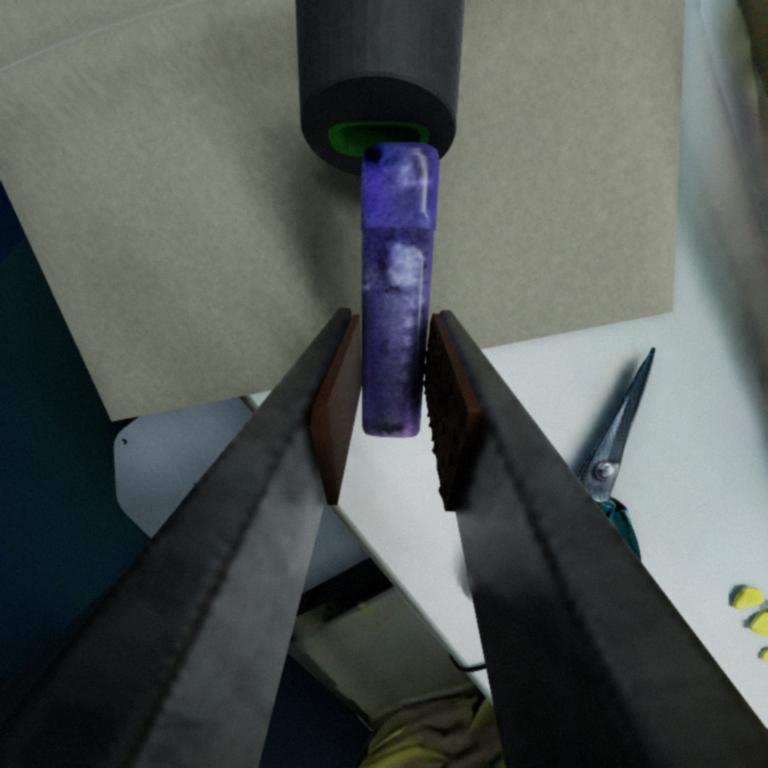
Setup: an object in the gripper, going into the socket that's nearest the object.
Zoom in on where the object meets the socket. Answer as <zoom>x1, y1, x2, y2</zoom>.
<zoom>250, 10, 680, 440</zoom>
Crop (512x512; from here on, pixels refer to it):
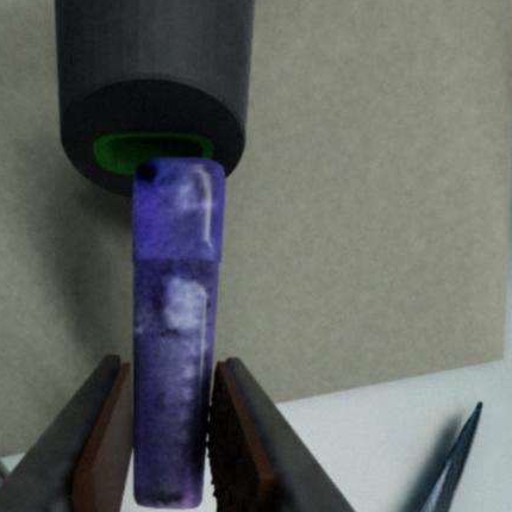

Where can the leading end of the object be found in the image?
[179, 167]

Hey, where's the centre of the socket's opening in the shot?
[153, 155]

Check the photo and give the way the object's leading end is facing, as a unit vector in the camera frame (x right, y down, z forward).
[0.02, -0.95, -0.32]

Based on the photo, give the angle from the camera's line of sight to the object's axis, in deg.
68°

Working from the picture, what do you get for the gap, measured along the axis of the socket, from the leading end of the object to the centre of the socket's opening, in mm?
3.1 mm

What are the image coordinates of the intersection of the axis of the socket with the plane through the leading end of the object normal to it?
[153, 171]

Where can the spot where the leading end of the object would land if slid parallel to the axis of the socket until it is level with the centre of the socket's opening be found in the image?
[180, 150]

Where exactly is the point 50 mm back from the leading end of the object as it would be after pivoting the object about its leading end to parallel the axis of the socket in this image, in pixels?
[172, 393]

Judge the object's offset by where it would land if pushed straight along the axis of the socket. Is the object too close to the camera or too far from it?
Too close

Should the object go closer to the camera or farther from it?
Farther

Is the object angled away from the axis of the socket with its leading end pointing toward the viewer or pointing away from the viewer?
Toward

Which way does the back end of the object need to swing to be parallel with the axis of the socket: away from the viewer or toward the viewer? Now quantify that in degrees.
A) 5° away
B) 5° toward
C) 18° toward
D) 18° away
B
